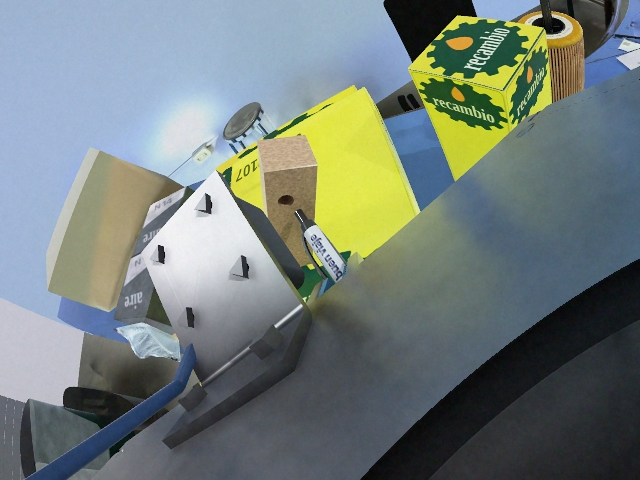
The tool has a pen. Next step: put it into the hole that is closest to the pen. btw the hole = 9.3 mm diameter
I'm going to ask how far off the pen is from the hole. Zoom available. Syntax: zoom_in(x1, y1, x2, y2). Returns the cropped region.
zoom_in(240, 170, 340, 270)
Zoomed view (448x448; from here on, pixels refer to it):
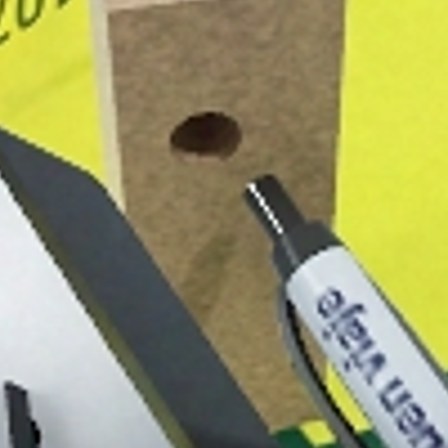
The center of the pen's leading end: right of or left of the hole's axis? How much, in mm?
4.9 mm right
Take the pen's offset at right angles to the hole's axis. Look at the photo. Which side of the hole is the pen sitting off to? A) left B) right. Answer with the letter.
B
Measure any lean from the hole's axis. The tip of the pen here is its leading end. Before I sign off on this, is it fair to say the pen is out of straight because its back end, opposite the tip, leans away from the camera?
Yes
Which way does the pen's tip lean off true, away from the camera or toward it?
Toward
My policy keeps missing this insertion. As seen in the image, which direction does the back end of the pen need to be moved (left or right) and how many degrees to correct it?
Left, 15.5 degrees
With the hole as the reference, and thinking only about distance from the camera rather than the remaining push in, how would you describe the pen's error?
Further from the camera than the target
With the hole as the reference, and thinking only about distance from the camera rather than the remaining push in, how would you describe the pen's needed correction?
Closer to the camera
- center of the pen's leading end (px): [260, 189]
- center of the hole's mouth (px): [205, 140]
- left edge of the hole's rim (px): [168, 151]
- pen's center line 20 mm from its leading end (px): [341, 304]
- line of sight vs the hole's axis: 44.2 degrees
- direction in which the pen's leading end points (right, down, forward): [-0.52, -0.73, 0.46]
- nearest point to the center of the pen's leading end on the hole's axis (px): [213, 170]
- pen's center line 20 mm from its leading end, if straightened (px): [296, 308]
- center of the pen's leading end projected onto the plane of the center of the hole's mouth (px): [251, 159]
